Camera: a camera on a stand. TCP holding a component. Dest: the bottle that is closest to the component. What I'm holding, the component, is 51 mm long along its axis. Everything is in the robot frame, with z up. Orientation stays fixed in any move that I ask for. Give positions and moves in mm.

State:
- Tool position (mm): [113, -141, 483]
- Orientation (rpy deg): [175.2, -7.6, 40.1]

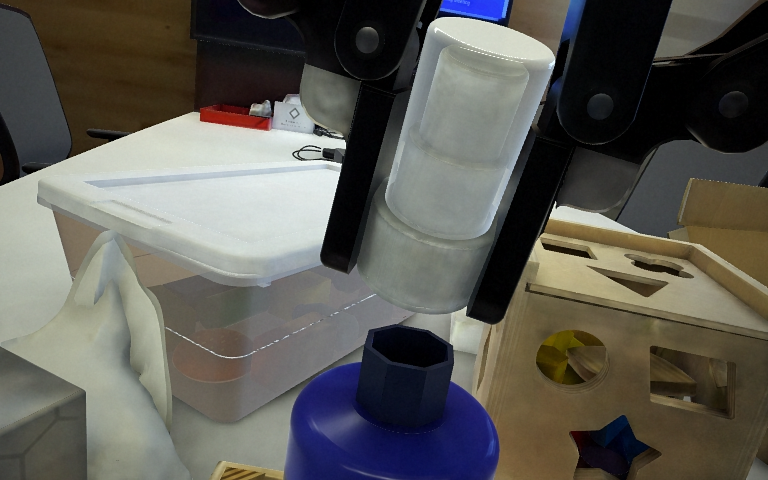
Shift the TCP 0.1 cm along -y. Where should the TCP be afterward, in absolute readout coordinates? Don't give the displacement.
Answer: [113, -142, 483]
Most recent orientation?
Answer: [175.2, -7.6, 40.1]
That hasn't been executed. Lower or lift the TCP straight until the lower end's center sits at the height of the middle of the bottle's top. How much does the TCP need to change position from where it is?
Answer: [0, 0, -19]
